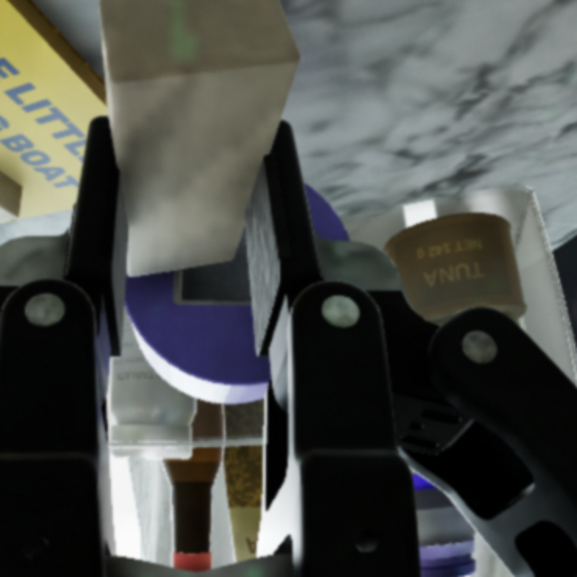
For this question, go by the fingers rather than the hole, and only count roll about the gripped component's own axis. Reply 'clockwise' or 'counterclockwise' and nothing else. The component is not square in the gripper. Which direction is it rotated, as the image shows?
counterclockwise
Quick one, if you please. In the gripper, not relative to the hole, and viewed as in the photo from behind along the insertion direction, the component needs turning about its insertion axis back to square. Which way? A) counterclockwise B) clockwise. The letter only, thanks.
B
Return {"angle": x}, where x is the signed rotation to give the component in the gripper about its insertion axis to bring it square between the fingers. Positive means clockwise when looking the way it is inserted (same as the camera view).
{"angle": 11}
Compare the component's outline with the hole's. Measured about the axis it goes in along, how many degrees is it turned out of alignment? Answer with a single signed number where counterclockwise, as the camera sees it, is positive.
+12 degrees
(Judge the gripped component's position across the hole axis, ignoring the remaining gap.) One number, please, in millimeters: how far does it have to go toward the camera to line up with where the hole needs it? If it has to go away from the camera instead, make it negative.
+4.5 mm
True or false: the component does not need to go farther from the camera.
True
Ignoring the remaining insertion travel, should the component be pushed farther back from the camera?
No.
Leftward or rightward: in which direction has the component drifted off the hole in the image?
Leftward
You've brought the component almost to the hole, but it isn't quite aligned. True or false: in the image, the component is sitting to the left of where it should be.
True
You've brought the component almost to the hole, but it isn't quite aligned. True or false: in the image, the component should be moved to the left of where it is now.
False
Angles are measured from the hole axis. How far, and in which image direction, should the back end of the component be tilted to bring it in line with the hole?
3° to the left
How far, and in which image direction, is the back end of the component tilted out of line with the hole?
3° to the right
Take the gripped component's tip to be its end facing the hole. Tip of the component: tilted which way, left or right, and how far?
3° to the left
